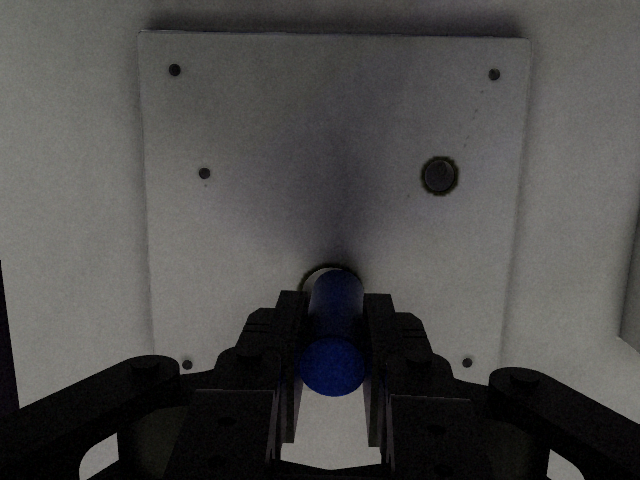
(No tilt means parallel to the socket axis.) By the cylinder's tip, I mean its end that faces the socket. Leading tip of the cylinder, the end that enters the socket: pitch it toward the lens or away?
Toward the lens
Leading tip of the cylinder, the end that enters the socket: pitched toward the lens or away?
Away
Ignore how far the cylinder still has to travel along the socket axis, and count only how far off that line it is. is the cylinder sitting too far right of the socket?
yes
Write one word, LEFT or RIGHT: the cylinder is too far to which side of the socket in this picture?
RIGHT
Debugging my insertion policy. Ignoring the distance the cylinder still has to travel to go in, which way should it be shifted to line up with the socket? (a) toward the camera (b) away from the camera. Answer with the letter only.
b
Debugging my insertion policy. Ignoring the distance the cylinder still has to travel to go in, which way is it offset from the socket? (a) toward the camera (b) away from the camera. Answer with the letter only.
a
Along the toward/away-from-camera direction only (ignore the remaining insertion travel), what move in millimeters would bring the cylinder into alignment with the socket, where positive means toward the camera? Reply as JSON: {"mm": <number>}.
{"mm": -1}
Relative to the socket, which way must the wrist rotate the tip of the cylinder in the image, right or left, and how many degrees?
Left, 5 degrees
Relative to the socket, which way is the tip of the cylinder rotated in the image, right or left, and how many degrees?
Right, 5 degrees
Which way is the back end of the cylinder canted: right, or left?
It's canted left.
